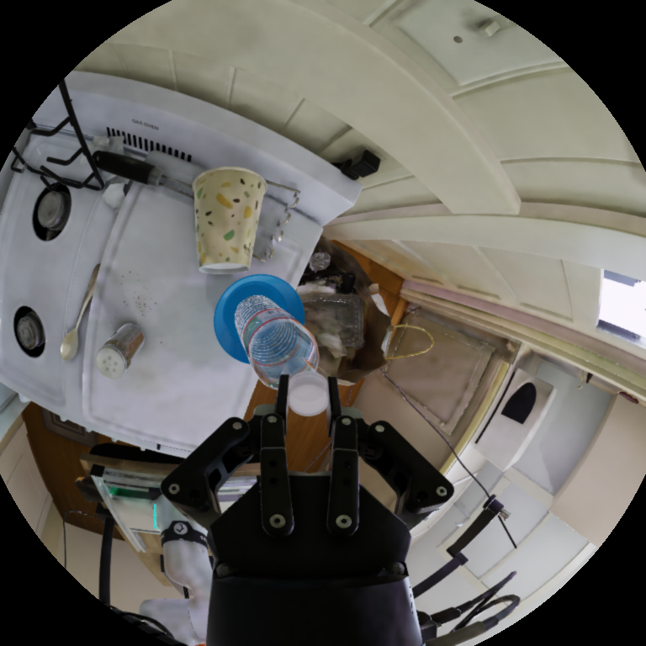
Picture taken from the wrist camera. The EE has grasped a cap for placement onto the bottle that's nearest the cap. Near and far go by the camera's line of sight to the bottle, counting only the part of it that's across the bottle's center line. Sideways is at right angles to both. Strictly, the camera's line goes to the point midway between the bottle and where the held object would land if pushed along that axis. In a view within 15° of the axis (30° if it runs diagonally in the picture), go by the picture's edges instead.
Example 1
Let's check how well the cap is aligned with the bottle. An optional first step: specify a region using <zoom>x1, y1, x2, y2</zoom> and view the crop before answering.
<zoom>230, 330, 330, 430</zoom>
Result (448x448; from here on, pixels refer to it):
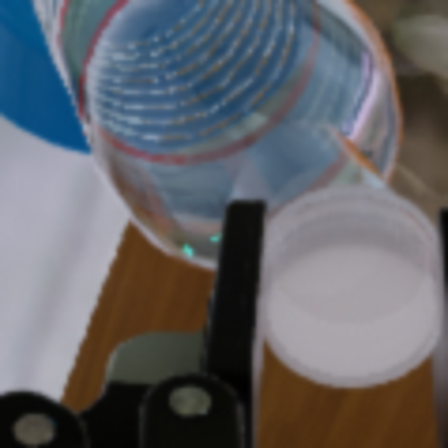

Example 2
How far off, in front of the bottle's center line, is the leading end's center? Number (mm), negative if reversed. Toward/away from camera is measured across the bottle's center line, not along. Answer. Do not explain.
-0.6

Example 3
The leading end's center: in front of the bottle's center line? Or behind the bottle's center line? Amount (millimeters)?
behind, 0.6 mm

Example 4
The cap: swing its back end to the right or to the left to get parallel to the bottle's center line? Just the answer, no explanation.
right

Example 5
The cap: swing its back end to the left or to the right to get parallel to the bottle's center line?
right

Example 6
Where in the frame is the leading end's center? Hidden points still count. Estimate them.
(350, 263)

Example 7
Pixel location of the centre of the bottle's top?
(329, 231)

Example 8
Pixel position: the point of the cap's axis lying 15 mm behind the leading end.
(352, 321)

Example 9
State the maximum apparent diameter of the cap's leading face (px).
184 px

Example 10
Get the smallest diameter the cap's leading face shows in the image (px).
151 px

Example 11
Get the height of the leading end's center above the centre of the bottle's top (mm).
9.1 mm

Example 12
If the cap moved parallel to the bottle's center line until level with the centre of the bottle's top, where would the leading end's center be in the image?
(330, 235)
